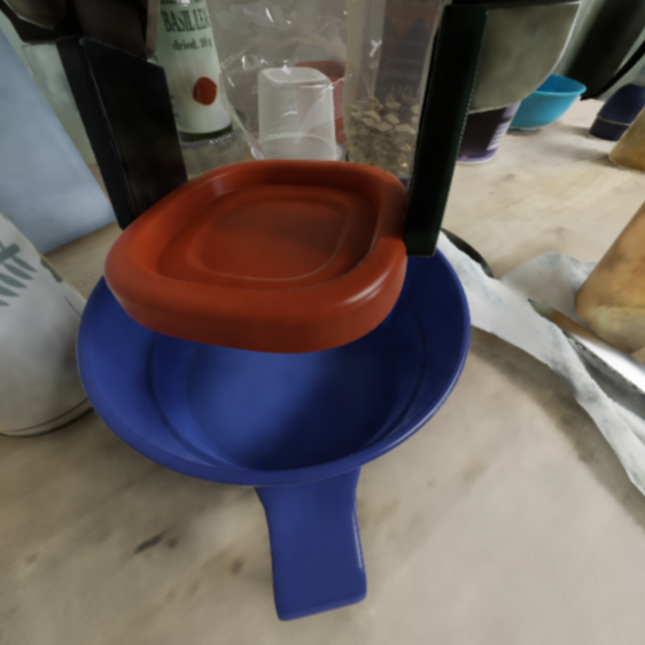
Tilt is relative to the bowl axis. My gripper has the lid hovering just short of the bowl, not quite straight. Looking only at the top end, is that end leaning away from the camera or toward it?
Away from the camera.
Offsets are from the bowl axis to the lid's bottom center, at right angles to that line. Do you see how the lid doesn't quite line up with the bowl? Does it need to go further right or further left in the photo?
It needs to go further right.
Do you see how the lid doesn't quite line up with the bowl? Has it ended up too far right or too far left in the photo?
It's ended up too far left.
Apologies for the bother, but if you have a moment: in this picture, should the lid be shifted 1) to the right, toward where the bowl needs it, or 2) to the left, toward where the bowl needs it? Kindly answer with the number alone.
1
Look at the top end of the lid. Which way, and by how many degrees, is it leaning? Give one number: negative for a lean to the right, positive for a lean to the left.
+5°
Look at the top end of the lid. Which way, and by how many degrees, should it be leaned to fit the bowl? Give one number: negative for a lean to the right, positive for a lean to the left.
-5°
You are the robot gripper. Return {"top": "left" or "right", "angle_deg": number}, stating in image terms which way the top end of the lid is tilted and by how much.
{"top": "left", "angle_deg": 5}
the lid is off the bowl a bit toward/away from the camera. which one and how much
away, 1.4 mm
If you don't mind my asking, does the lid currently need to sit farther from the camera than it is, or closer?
closer
